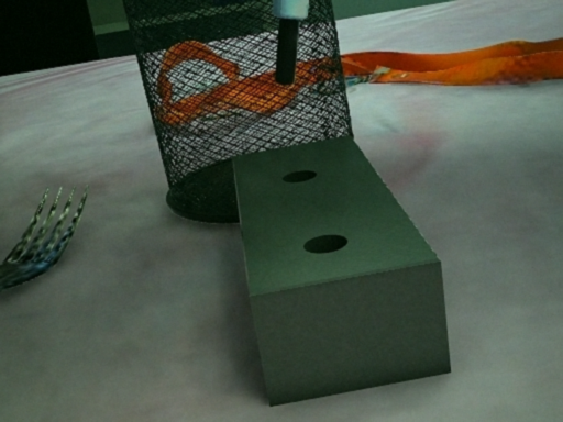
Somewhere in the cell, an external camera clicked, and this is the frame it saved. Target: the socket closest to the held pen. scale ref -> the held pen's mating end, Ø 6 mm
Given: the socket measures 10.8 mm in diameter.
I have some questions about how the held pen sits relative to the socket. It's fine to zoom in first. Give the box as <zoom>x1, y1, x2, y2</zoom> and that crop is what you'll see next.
<zoom>160, 0, 480, 320</zoom>
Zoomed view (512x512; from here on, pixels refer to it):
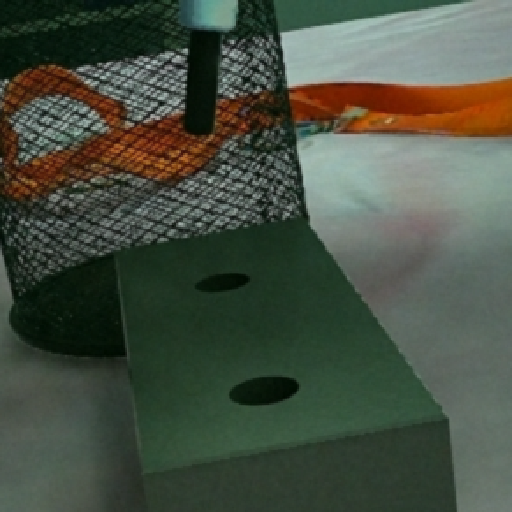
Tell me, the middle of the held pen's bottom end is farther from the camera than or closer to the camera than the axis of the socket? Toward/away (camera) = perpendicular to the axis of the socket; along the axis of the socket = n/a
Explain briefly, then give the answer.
Leading end at [198, 134], socket at [222, 282]
Gap along the axis ≈ 29.8 mm
Pushed straight in, it lands at [222, 286]
Its miss has a component of 4.0 px closer to the camera
Scale that way ≈ 1.61 px/mm
Offset = 4.0 / 1.61 = 2.5 mm
Answer: Closer
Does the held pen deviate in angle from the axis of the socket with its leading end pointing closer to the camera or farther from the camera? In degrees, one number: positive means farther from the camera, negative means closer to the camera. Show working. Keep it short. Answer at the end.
If it were straight, the held pen would be seen about 79° from end-on
It's seen about 81° from end-on
Its upper end leans 81 - 79 = 2° farther from the camera, so its leading end points closer to the camera
Answer: -2
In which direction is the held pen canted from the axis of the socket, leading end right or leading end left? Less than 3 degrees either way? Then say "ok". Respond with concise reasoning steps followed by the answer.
Leading end at [198, 134]
20 mm back along its center line: [207, 23]
If it were straight, that would be at [181, 25]
The difference has a component of 25.9 px right
At about 5.58 px/mm, that's 25.9 / 5.58 = 4.6 mm
Its upper end leans asin(4.6 / 20) = 13° that way, so its leading end points left
Answer: Left
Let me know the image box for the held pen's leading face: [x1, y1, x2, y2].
[182, 132, 214, 137]
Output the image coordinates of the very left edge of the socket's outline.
[194, 286]
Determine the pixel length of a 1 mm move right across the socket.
5.1
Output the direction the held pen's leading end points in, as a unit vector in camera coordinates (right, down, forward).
[-0.08, 0.95, 0.31]
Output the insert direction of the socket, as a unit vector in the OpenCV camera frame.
[0.15, 0.92, 0.35]
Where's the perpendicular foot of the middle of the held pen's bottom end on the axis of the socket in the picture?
[198, 132]
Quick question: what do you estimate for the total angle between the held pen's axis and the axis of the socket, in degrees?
14
